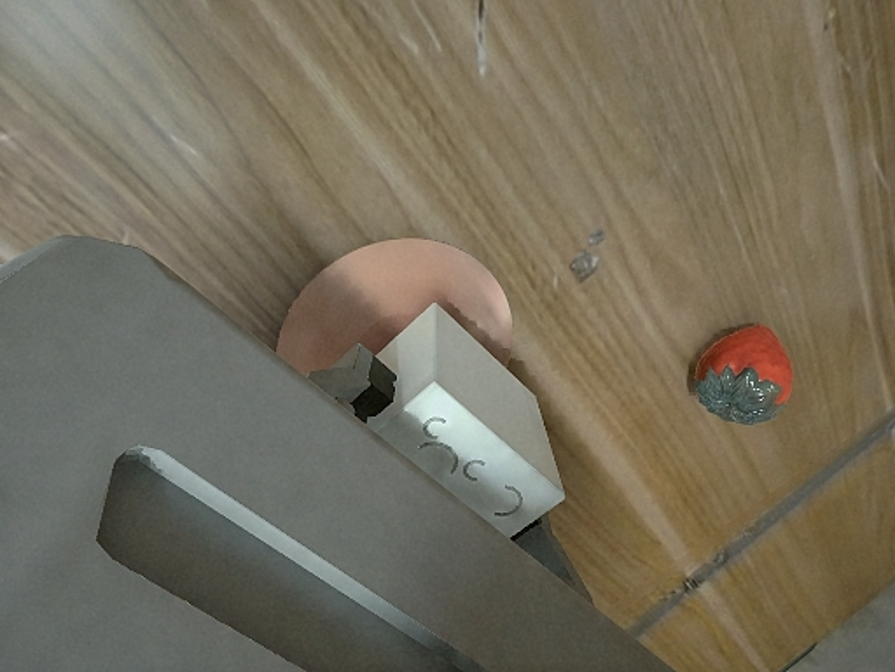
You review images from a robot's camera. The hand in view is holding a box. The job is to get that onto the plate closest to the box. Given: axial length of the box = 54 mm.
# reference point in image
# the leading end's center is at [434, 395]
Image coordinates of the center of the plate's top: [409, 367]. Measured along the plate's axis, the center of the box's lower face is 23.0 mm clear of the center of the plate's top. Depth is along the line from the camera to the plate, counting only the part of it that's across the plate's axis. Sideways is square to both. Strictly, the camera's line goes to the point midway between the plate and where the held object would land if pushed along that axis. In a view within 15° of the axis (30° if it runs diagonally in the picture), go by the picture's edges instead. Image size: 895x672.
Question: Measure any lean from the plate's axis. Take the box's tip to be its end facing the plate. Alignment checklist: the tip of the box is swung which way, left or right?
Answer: right
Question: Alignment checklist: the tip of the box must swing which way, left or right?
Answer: left
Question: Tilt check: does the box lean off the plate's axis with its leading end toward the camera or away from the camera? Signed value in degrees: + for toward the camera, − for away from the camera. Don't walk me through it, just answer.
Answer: -8.9
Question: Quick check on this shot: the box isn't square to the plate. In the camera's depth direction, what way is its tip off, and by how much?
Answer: Away from the camera, 8.9°
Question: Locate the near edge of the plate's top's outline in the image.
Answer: [375, 312]
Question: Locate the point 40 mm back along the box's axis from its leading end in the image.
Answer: [433, 467]
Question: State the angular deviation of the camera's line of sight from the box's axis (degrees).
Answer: 31.8°
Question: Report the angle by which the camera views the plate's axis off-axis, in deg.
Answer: 33.1°
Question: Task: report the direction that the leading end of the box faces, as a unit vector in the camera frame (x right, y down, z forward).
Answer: [-0.02, -0.43, 0.90]
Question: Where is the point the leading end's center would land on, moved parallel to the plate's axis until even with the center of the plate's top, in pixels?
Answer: [416, 365]
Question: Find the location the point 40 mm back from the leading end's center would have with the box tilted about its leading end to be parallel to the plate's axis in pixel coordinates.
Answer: [475, 464]
